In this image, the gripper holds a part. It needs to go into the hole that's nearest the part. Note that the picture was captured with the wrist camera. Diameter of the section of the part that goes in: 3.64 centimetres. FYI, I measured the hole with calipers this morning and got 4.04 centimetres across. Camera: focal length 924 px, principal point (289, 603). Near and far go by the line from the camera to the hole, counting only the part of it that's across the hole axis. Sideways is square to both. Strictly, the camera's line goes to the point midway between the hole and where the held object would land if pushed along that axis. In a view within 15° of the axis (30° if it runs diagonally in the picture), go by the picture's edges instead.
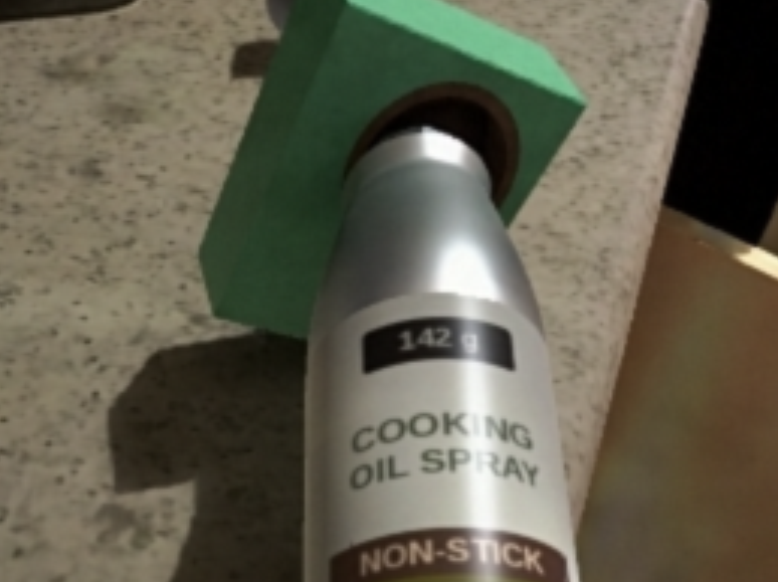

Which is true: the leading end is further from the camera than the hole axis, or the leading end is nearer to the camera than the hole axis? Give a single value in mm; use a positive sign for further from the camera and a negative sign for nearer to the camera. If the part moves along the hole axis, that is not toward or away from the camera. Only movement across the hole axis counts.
-8
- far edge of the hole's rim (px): (460, 232)
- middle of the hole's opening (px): (431, 177)
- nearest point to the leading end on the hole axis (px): (435, 186)
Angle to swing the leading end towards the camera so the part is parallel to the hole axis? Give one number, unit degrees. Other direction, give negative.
-2
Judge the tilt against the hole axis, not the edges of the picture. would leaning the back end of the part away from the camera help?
no
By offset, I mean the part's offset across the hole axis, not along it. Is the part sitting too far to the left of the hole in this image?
Yes
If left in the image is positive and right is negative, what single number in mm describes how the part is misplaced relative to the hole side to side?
+3 mm
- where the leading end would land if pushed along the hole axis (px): (408, 160)
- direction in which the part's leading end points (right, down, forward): [0.02, -0.90, 0.44]
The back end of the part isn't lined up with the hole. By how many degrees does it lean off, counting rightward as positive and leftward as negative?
-15°
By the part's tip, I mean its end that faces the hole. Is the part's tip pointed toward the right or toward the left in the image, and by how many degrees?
Toward the right, 15°
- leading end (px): (413, 169)
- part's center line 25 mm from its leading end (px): (417, 242)
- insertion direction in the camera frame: [-0.20, -0.80, 0.57]
